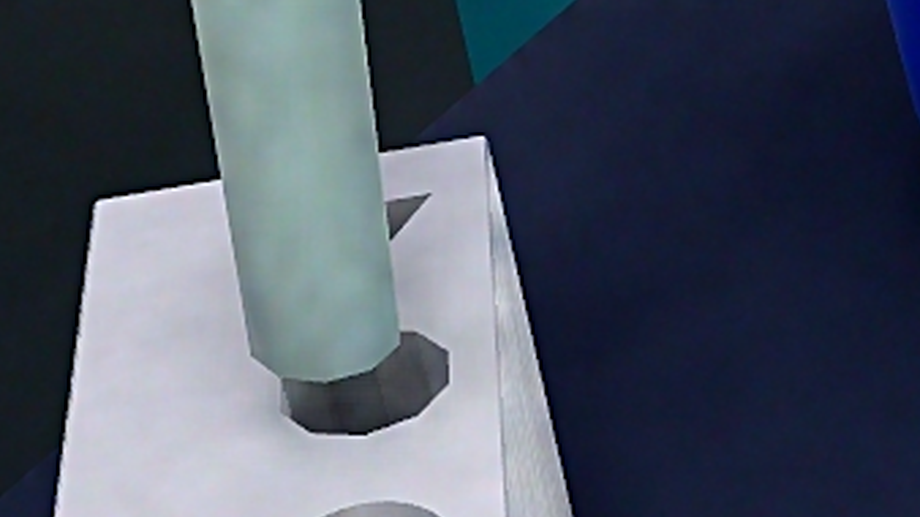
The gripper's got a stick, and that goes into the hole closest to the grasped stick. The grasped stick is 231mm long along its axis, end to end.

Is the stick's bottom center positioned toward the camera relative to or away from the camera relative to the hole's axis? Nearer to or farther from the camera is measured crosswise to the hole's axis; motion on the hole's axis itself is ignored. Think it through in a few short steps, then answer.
Bottom at (325, 336), hole at (364, 381)
Gap along the axis ≈ 6.7 mm
Pushed straight in, it lands at (343, 398)
Its miss has a component of 11.3 px toward the camera
Scale that way ≈ 6.78 px/mm
Offset = 11.3 / 6.78 = 1.7 mm
Final answer: Toward

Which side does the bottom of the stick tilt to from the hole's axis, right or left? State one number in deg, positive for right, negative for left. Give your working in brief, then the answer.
Bottom at (325, 336)
20 mm back along its center line: (296, 132)
If it were straight, that would be at (268, 134)
The difference has a component of 27.3 px right
At about 12.66 px/mm, that's 27.3 / 12.66 = 2.2 mm
Its back end leans asin(2.2 / 20) = 6° that way, so its bottom points left
Final answer: -6

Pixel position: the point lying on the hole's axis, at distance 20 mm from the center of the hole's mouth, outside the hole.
(311, 187)

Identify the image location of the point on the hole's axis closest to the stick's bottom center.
(347, 318)

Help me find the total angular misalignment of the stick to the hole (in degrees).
6°

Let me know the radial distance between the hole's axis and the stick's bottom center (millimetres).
2.7 mm
